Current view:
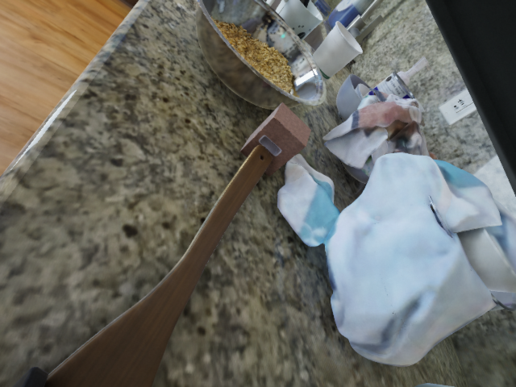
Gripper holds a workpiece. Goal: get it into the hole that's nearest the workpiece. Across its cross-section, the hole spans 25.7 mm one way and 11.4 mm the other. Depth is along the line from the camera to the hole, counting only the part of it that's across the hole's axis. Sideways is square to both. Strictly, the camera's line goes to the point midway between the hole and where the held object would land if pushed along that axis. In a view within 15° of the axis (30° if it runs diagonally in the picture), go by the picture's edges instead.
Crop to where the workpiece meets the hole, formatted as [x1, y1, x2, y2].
[210, 110, 310, 210]
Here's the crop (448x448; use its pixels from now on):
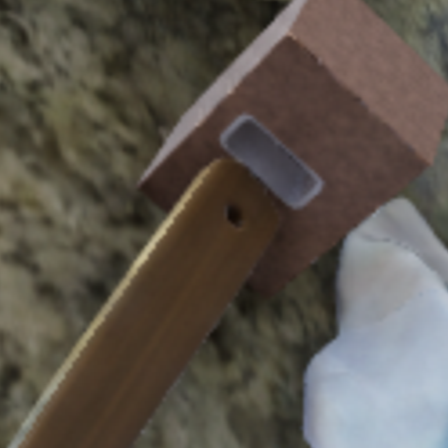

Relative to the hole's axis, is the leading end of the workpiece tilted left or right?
Right

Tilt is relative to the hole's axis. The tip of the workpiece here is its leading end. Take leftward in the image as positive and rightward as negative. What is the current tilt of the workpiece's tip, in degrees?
-4°

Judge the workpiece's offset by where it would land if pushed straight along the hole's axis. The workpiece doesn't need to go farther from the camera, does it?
No, it doesn't.

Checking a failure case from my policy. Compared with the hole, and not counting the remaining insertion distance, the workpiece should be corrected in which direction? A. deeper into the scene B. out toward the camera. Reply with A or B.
B

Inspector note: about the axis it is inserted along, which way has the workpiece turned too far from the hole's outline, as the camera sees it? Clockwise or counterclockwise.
clockwise

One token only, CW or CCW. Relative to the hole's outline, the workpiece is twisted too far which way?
CW
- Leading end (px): (247, 188)
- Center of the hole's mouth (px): (271, 162)
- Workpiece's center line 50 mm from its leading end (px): (177, 291)
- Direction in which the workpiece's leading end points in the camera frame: [0.35, -0.60, 0.72]
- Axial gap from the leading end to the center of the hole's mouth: 1.9 mm
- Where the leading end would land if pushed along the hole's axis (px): (249, 184)
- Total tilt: 4°
